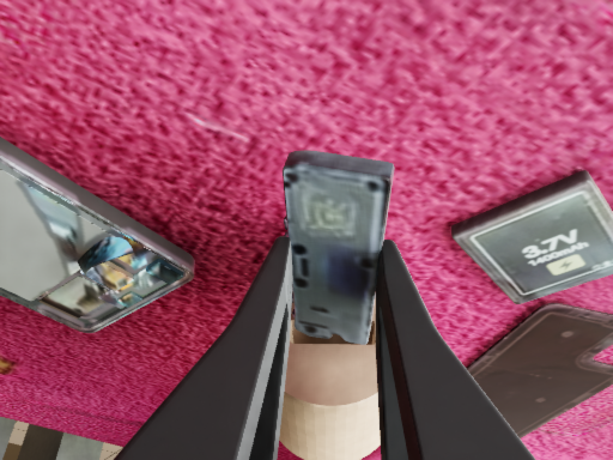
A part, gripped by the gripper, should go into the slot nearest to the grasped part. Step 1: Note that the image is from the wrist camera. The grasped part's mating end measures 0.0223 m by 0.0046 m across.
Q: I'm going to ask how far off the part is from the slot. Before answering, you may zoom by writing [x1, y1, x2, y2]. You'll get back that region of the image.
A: [170, 110, 460, 400]
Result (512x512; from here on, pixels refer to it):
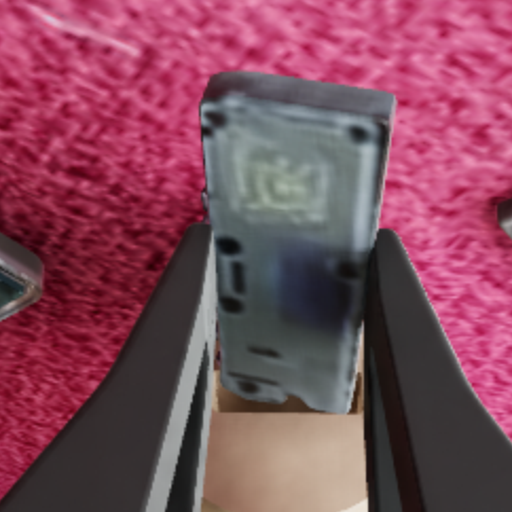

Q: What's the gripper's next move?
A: Turn the part 13 degrees counterclockwise, as seen from its tail end. Shift the part 3 mm farther from the camera. Then slide it straight in.

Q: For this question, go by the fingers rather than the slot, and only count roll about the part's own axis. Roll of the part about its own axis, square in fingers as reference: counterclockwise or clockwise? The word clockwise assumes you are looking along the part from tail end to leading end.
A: Clockwise
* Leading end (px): (286, 395)
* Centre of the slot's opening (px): (284, 392)
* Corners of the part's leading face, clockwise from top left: (234, 371), (345, 395), (340, 420), (227, 395)
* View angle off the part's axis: 30 degrees
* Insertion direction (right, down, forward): [0.03, 0.64, 0.77]
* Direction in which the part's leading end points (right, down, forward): [0.02, 0.65, 0.76]
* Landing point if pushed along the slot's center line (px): (286, 408)
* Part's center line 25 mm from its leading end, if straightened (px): (286, 306)
